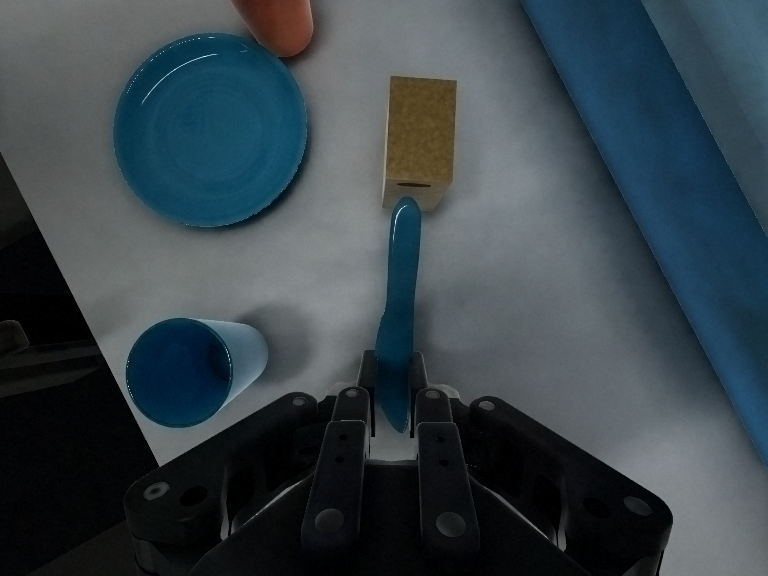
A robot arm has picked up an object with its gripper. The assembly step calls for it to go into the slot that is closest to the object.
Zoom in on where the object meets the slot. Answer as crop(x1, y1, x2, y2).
crop(340, 170, 480, 310)
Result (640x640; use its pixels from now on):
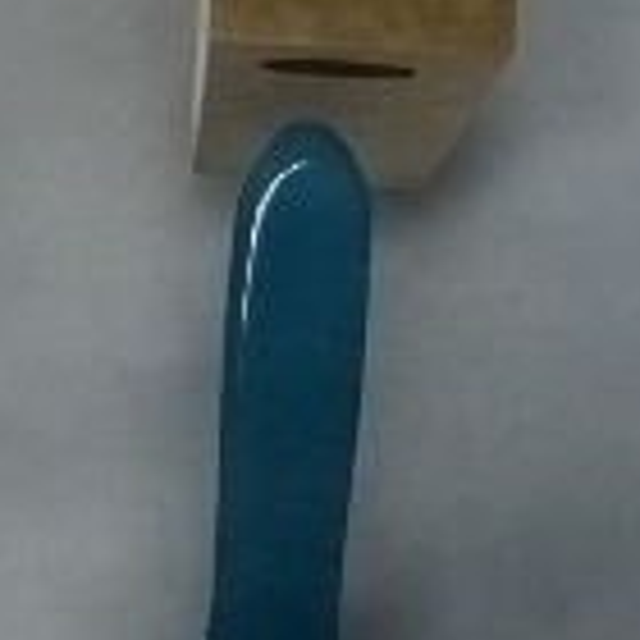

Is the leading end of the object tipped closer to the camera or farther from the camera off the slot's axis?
closer

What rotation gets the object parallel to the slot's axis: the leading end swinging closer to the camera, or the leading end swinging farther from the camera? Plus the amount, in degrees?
12 degrees farther

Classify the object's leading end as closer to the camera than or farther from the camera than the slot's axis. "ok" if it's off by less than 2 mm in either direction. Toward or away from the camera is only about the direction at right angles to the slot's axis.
farther

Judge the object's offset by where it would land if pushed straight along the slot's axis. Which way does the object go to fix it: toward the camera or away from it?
Toward the camera, 4.8 mm.

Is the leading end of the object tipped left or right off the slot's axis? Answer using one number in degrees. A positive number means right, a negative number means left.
1
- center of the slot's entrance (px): x=339, y=69
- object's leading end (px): x=309, y=123
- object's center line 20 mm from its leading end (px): x=295, y=341
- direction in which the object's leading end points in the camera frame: [0.05, -0.99, -0.16]
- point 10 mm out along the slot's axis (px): x=333, y=180
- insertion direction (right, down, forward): [0.05, -1.00, 0.04]
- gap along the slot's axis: 3.6 mm
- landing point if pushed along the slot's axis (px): x=311, y=84
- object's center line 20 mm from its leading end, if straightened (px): x=299, y=339
